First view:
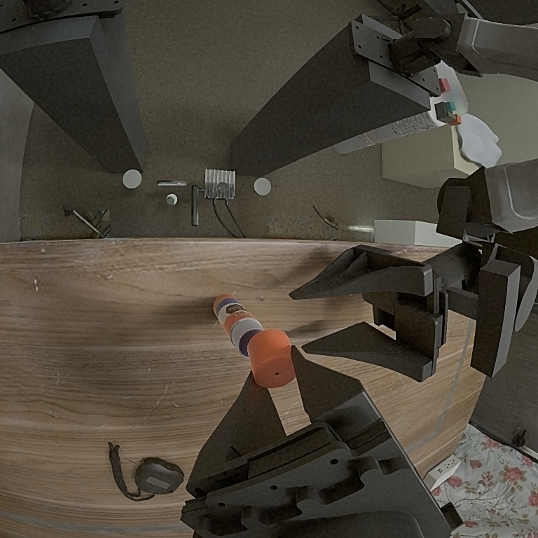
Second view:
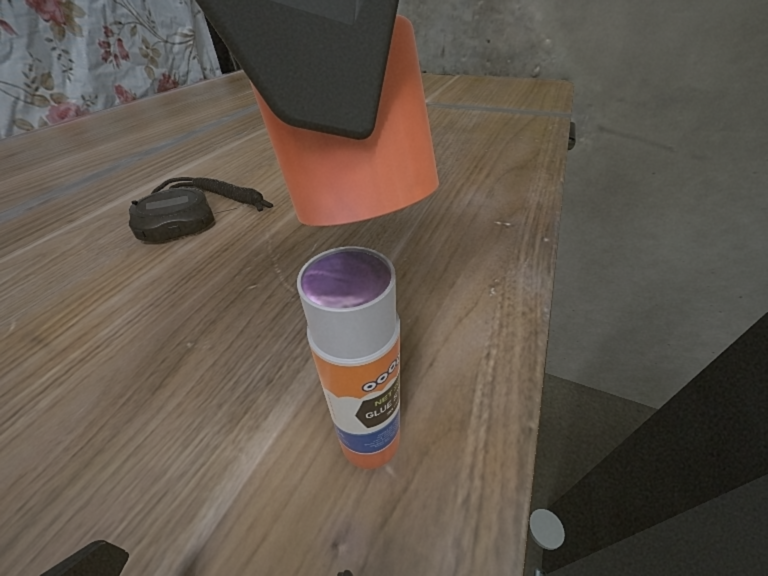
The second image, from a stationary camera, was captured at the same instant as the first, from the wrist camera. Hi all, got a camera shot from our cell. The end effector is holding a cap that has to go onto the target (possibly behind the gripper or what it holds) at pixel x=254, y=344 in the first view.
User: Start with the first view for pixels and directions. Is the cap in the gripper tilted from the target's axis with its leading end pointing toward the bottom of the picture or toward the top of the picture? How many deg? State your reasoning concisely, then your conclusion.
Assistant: Leading end at (268, 346)
20 mm back along its center line: (275, 368)
If it were straight, that would be at (281, 360)
The difference has a component of 8.1 px toward the bottom of the picture
At about 1.51 px/mm, that's 8.1 / 1.51 = 5.4 mm
Its tail end leans asin(5.4 / 20) = 16° that way, so its leading end points toward the top of the picture
Answer: Up, 16°
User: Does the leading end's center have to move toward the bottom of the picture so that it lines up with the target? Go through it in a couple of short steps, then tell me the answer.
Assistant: Leading end at (268, 346), target at (254, 344)
Gap along the axis ≈ 23.2 mm
Pushed straight on, it lands at (256, 332)
Its miss has a component of 10.7 px toward the top of the picture
Scale that way ≈ 1.28 px/mm
Offset = 10.7 / 1.28 = 8.4 mm
Answer: Yes
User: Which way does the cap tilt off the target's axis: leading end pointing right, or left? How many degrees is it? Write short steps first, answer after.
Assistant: Leading end at (268, 346)
20 mm back along its center line: (275, 368)
If it were straight, that would be at (281, 360)
The difference has a component of 4.9 px left
At about 1.66 px/mm, that's 4.9 / 1.66 = 3.0 mm
Its tail end leans asin(3.0 / 20) = 9° that way, so its leading end points right
Answer: Right, 9°
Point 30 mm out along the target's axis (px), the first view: (269, 363)
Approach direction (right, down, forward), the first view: [-0.35, -0.15, 0.92]
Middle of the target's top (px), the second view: (346, 274)
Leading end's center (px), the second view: (367, 198)
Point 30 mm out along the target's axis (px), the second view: (328, 153)
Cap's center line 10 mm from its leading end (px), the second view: (353, 143)
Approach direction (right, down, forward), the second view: [0.03, 0.73, 0.68]
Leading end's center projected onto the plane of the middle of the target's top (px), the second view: (374, 287)
